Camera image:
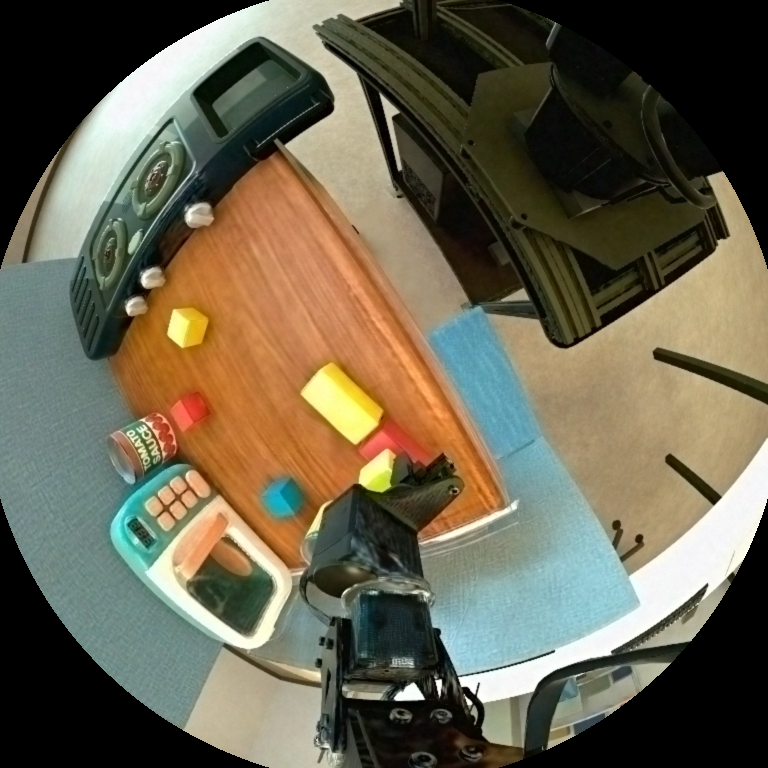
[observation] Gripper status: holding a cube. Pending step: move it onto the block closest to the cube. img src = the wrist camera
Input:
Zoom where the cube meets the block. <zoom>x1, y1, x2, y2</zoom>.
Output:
<zoom>350, 390, 520, 560</zoom>
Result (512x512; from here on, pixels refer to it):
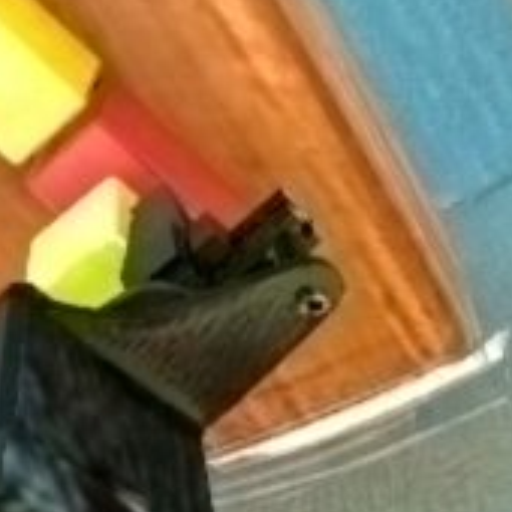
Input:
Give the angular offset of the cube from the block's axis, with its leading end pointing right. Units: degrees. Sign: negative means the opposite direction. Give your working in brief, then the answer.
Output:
Leading end at [110, 243]
20 mm back along its center line: [110, 286]
If it were straight, that would be at [98, 289]
The difference has a component of 10.6 px right
At about 4.27 px/mm, that's 10.6 / 4.27 = 2.5 mm
Its tail end leans asin(2.5 / 20) = 7° that way, so its leading end points left
Final answer: -7
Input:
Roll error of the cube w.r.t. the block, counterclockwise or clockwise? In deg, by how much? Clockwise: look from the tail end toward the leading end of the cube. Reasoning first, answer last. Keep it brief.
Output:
Across its leading end, its midline runs from [68, 276] to [153, 208]
Matched to the block, that would run from [70, 277] to [151, 206]
So it's rolled about 3° clockwise
Final answer: 3° clockwise
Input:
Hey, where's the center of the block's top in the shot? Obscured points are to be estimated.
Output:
[142, 227]
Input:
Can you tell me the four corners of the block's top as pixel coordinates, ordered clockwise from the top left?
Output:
[20, 184], [95, 116], [262, 266], [184, 323]
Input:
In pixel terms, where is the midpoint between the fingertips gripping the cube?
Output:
[105, 254]
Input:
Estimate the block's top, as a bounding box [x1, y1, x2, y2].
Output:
[20, 116, 262, 323]
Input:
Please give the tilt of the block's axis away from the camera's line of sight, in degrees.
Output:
33
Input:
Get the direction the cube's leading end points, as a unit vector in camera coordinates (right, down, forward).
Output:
[0.01, -0.22, 0.97]
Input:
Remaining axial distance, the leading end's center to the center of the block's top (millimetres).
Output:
8.5 mm
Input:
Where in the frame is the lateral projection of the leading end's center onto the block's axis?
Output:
[139, 245]
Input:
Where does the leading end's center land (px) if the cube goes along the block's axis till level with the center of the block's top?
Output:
[114, 225]
